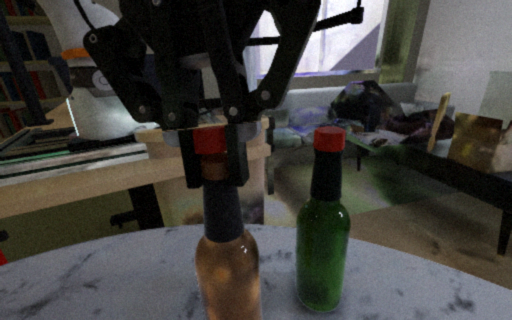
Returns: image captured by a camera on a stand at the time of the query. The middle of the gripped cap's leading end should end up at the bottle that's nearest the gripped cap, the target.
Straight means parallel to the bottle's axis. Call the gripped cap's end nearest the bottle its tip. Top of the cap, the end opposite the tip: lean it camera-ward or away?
Camera-ward
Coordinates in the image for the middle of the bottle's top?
(216, 157)
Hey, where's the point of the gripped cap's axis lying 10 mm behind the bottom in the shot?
(212, 134)
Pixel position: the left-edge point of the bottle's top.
(200, 159)
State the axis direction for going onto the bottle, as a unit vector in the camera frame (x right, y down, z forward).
[0.04, 0.92, 0.38]
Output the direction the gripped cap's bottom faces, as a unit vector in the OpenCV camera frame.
[0.10, 0.96, 0.25]
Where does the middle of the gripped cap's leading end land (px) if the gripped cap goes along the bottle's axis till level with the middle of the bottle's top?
(215, 156)
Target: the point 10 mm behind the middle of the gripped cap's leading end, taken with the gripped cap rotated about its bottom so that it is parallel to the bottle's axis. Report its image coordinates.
(213, 134)
